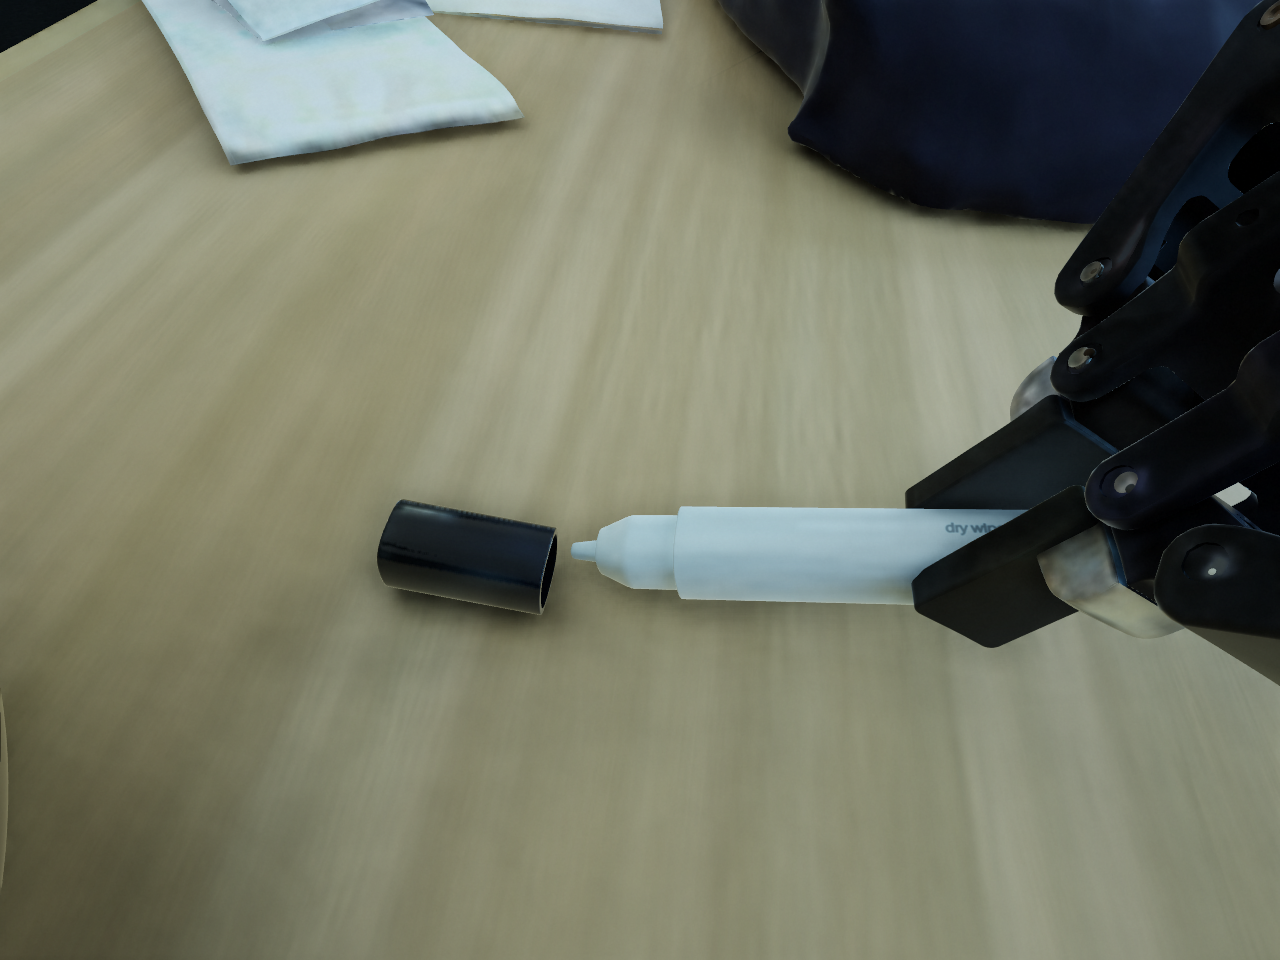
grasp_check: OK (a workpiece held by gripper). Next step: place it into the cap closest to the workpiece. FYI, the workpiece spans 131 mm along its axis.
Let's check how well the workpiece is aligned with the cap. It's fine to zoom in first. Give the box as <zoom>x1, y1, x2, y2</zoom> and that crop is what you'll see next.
<zoom>490, 440, 730, 680</zoom>
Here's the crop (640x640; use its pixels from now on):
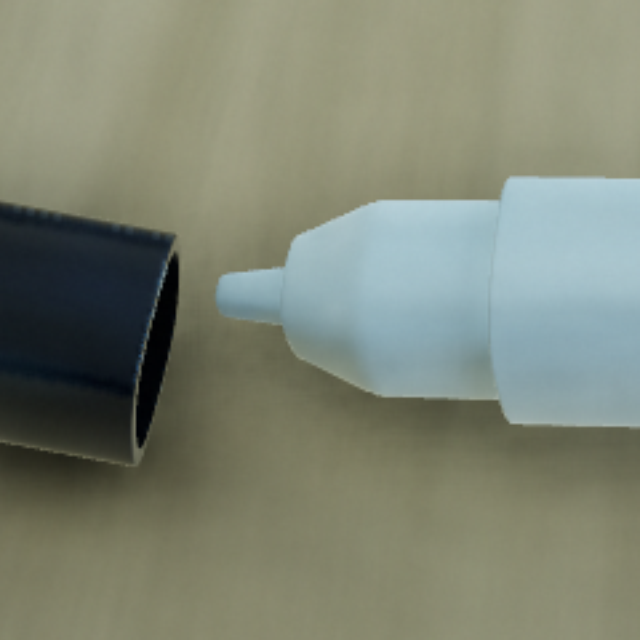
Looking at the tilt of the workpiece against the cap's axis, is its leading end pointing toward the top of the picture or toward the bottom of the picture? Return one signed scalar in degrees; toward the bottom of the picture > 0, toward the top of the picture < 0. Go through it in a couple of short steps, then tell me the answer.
Leading end at [215, 295]
30 mm back along its center line: [569, 302]
If it were straight, that would be at [567, 361]
The difference has a component of 56.1 px toward the top of the picture
At about 12.2 px/mm, that's 56.1 / 12.2 = 4.6 mm
Its tail end leans asin(4.6 / 30) = 9° that way, so its leading end points toward the bottom of the picture
=> +9
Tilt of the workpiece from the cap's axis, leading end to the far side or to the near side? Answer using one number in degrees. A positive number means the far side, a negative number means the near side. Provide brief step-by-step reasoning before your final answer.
If it were straight, the workpiece would be seen about 84° from end-on
It's seen about 72° from end-on
Its tail end leans 84 - 72 = 12° to the near side, so its leading end points to the far side
=> +12
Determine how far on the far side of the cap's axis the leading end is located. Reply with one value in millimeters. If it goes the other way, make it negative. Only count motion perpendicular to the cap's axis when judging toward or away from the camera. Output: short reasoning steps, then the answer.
Leading end at [215, 295], cap at [157, 350]
Gap along the axis ≈ 3.5 mm
Pushed straight in, it lands at [174, 287]
Its miss has a component of 4.5 px to the far side
Scale that way ≈ 1.43 px/mm
Offset = 4.5 / 1.43 = 3.1 mm
=> +3.1
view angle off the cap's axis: 83°
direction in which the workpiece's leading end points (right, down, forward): [-0.97, 0.00, 0.23]
